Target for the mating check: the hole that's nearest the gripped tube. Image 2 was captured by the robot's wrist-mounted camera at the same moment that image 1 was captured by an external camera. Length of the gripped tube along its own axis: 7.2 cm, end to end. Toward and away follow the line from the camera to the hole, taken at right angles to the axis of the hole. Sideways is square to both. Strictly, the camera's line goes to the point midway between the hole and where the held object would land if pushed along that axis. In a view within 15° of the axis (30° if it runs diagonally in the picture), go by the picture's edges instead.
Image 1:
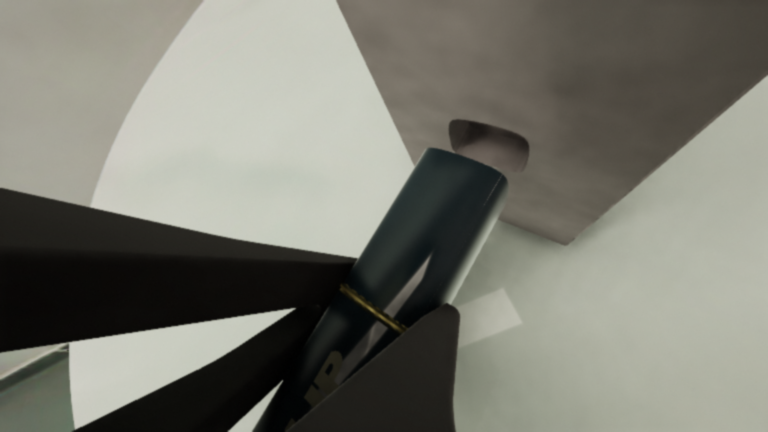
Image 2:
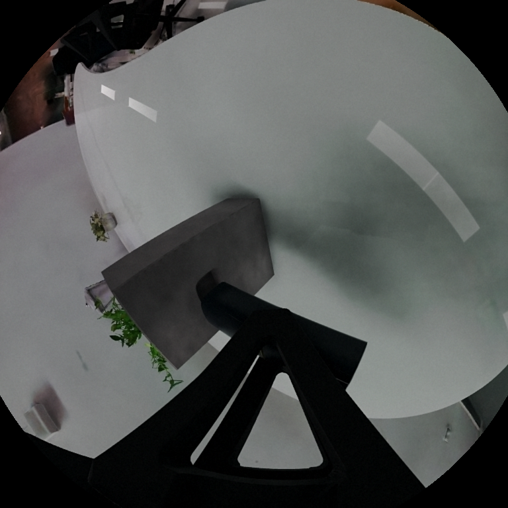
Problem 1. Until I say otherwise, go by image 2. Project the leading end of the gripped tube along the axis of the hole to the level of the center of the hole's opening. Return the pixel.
(202, 296)
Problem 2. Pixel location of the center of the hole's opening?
(211, 289)
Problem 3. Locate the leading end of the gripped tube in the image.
(217, 304)
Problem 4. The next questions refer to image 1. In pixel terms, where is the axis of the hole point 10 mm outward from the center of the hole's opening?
(470, 177)
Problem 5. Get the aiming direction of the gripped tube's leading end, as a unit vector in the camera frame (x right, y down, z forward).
[0.52, -0.84, 0.14]
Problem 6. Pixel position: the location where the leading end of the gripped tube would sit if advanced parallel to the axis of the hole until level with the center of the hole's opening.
(488, 130)
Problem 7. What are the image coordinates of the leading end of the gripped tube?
(465, 175)
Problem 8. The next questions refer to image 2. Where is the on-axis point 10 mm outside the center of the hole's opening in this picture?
(223, 294)
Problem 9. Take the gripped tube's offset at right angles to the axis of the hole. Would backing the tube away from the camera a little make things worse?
No
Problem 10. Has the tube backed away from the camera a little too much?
No
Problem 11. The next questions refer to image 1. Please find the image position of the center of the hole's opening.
(486, 146)
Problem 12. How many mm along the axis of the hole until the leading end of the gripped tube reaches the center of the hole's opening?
13.1 mm
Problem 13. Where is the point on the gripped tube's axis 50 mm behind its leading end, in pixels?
(355, 365)
